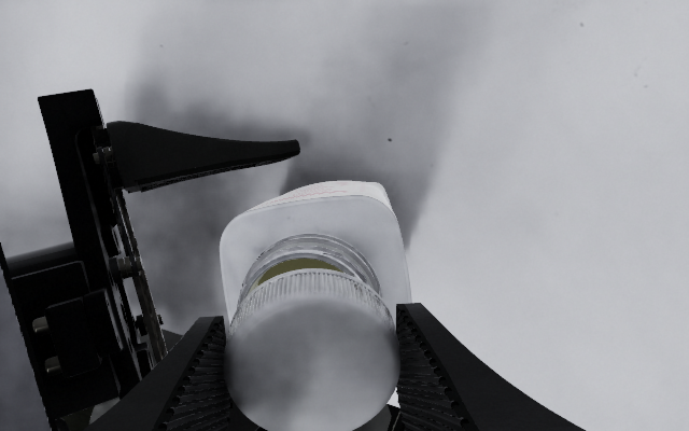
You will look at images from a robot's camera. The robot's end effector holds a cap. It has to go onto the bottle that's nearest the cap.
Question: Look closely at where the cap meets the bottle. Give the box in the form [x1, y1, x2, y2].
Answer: [120, 111, 440, 431]
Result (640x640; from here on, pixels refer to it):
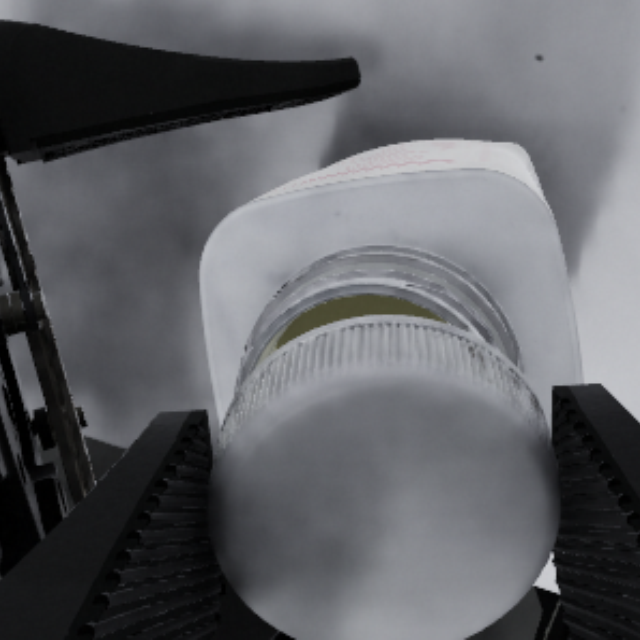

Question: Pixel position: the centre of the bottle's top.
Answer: [369, 419]

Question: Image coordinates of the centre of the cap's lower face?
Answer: [385, 463]

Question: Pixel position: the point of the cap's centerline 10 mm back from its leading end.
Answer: [386, 517]

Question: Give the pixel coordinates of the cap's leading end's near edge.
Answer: [445, 322]

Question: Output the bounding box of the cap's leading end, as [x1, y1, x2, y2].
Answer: [218, 314, 550, 595]

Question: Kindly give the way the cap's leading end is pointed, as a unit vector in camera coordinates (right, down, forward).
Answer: [-0.07, -0.36, 0.93]

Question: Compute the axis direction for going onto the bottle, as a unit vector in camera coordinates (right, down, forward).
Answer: [0.05, -0.11, 0.99]

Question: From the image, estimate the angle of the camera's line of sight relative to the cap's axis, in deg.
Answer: 35.2°

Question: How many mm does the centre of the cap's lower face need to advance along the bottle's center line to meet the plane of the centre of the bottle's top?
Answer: 8.9 mm

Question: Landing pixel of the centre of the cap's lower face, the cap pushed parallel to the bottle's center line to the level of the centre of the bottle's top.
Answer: [393, 438]

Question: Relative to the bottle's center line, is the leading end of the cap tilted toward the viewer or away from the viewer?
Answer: Toward

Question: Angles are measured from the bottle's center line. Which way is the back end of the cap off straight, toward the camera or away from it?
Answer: Away from the camera, by 11.7°.

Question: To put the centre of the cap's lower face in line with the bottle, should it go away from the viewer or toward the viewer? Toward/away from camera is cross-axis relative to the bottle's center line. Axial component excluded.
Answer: Toward

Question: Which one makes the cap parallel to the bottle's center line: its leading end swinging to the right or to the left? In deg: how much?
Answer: Right, 11.4°

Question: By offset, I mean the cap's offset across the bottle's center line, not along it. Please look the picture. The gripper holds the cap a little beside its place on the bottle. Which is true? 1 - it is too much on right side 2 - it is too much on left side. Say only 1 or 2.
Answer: 1
